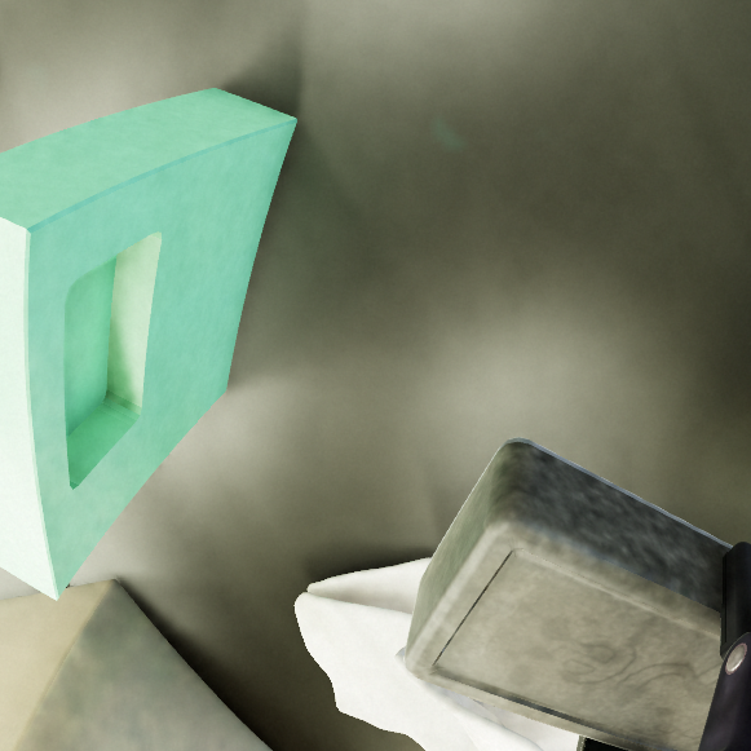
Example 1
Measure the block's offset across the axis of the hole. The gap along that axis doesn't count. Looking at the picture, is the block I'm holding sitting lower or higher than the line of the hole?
lower

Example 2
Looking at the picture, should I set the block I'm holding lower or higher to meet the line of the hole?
higher

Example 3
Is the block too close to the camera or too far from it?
Too close

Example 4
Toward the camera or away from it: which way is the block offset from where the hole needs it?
Toward

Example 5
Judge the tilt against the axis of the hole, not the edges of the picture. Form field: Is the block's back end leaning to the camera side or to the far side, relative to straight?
The back end leans 5° to the far side.

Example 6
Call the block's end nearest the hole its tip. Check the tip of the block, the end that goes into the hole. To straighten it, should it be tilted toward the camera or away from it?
Away from it

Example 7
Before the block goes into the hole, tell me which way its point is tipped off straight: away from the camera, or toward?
Toward
